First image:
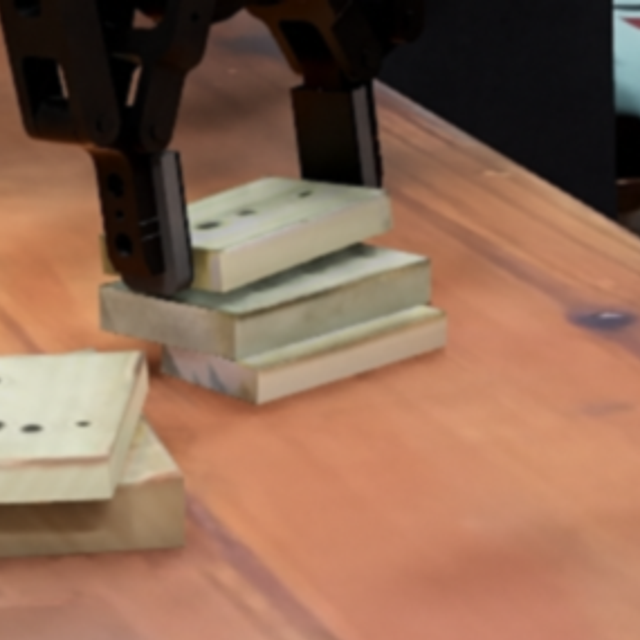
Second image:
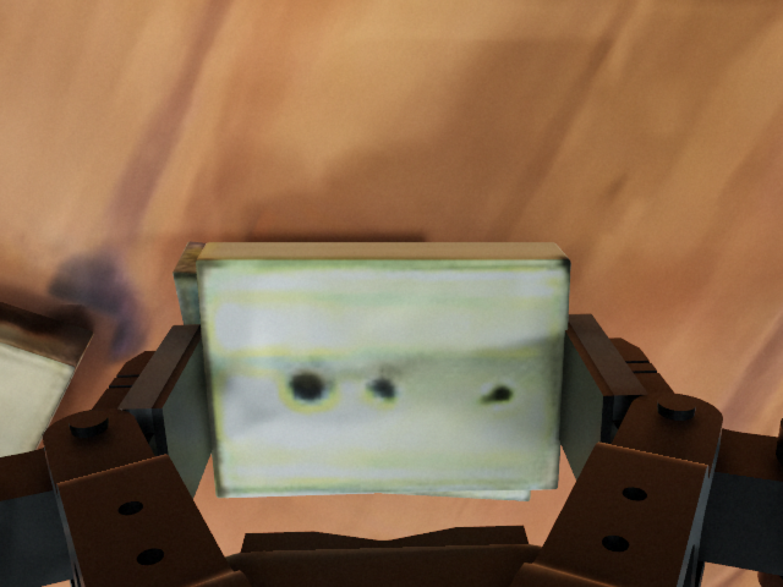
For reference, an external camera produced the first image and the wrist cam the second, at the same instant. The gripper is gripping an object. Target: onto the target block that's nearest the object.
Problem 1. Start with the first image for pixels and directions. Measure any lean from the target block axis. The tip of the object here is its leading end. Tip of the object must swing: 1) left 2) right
1
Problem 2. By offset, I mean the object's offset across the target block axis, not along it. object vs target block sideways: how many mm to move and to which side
4.3 mm, right
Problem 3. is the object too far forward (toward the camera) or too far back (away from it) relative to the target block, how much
too far back, 9.7 mm
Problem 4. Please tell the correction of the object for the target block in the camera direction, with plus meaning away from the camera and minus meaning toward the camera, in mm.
-9.7 mm
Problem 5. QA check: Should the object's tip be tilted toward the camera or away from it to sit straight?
The tip should be tilted 2° away from the camera.
